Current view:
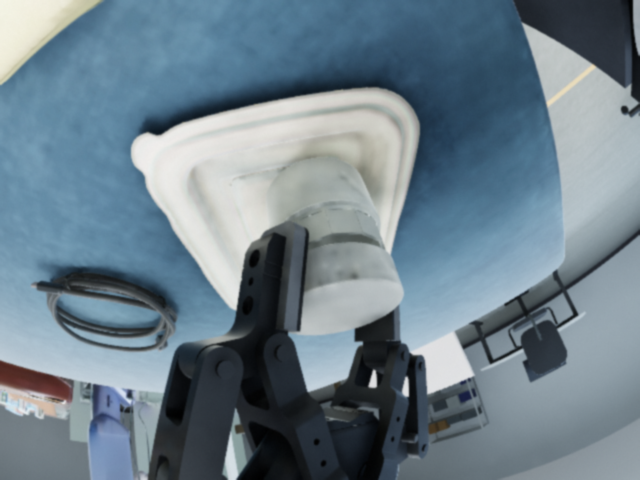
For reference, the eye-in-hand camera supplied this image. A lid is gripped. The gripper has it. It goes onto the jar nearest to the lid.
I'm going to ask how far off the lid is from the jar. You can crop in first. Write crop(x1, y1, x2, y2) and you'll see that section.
crop(240, 170, 430, 360)
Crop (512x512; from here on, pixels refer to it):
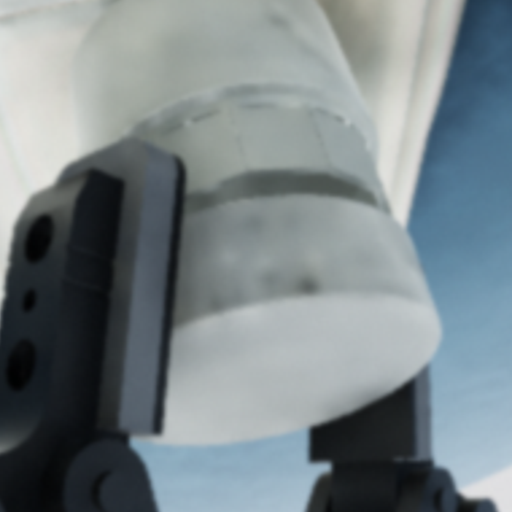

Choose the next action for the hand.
Move the lid 2.5 mm right. Then guide it straight on.

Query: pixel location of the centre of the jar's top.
(255, 260)

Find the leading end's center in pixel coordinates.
(247, 293)

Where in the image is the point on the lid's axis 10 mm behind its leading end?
(260, 350)

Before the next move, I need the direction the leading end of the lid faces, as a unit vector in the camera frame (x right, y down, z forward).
[-0.18, -0.80, 0.57]

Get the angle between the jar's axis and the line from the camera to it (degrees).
60

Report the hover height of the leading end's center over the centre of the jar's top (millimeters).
5.2

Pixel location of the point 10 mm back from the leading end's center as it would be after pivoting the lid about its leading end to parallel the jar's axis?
(262, 349)

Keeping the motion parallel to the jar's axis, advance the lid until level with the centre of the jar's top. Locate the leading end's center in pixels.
(240, 265)

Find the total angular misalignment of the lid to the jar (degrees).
2
